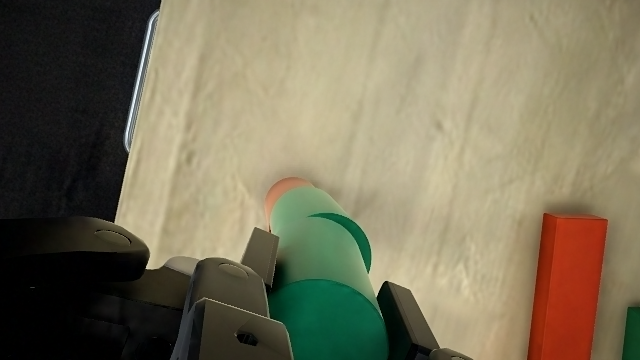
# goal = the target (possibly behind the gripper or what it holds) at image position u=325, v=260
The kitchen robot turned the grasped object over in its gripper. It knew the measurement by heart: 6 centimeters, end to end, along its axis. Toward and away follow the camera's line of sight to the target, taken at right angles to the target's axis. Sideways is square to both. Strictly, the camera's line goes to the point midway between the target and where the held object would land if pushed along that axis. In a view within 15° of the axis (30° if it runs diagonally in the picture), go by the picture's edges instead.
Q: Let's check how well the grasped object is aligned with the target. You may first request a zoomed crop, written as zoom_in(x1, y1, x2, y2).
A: zoom_in(200, 100, 460, 360)
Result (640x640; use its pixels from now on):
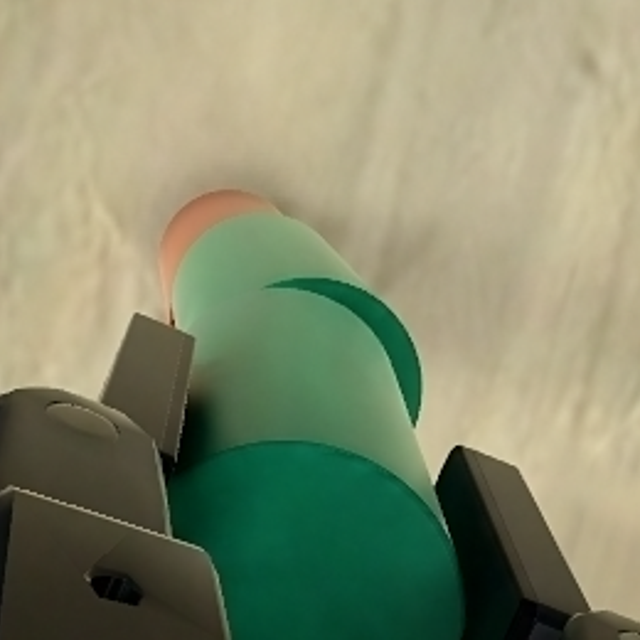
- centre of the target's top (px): (308, 394)
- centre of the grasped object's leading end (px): (278, 403)
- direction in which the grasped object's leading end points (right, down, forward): [-0.02, -0.14, 0.99]
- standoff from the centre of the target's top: 2 mm
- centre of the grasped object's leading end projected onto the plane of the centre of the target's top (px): (277, 399)
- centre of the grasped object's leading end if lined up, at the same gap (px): (310, 398)
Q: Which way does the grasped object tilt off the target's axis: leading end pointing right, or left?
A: right
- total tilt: 6°
